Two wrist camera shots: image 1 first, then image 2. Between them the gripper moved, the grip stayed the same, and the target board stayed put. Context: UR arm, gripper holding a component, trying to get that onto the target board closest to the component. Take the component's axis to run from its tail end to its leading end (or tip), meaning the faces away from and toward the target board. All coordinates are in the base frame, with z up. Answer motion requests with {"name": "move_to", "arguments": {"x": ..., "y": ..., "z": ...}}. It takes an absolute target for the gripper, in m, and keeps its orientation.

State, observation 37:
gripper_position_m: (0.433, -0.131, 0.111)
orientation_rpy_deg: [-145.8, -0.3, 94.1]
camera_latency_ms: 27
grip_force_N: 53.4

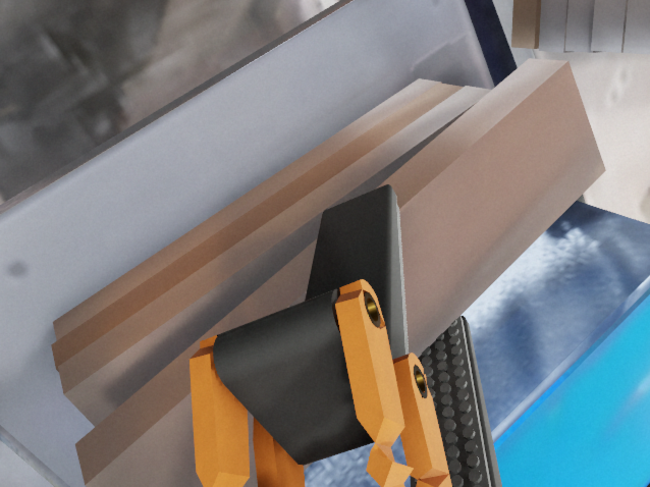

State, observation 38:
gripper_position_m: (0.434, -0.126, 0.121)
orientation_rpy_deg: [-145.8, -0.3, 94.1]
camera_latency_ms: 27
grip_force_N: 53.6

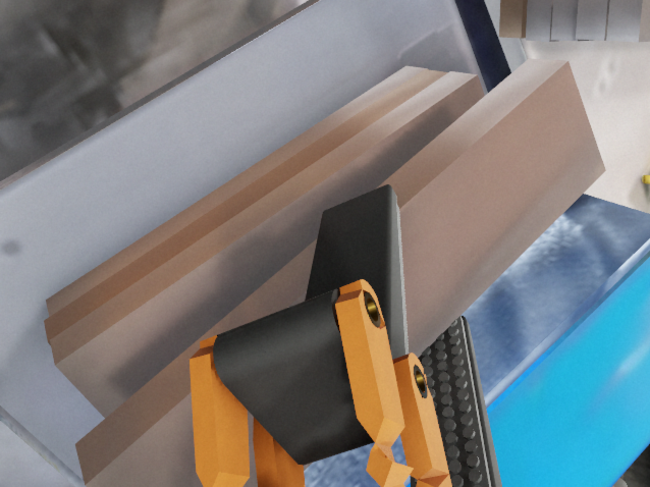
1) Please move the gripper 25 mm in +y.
{"name": "move_to", "arguments": {"x": 0.434, "y": -0.101, "z": 0.121}}
